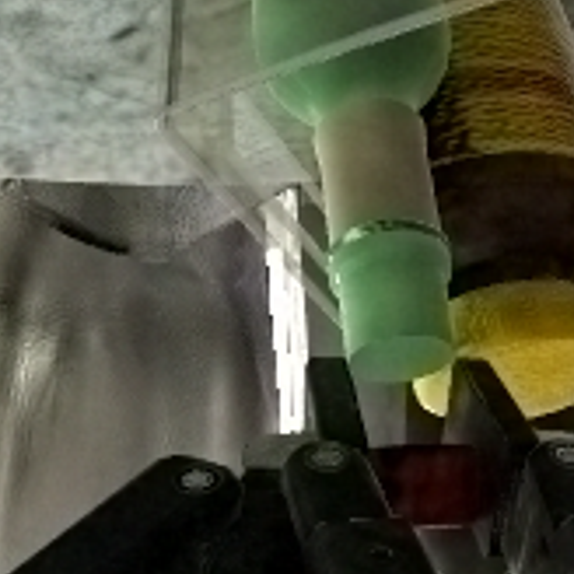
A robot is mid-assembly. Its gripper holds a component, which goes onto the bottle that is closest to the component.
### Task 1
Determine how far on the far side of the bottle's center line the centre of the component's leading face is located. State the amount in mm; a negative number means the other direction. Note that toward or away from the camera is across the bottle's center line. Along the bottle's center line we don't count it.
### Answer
-13
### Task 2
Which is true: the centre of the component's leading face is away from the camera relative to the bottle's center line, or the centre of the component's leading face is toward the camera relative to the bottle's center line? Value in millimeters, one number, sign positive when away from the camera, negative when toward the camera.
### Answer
-13
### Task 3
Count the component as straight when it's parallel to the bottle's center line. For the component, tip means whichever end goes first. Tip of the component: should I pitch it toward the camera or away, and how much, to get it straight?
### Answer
Away, 14°
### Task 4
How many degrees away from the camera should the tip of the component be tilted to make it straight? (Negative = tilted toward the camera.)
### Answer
14°
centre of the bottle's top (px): (401, 360)
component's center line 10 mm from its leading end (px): (410, 509)
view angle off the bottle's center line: 65 deg
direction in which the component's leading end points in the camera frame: [0.00, -0.96, 0.27]
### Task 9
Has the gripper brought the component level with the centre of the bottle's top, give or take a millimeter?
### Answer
no
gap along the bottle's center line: 23 mm
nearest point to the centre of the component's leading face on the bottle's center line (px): (414, 473)
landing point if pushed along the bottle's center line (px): (395, 331)
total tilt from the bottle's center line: 15 deg
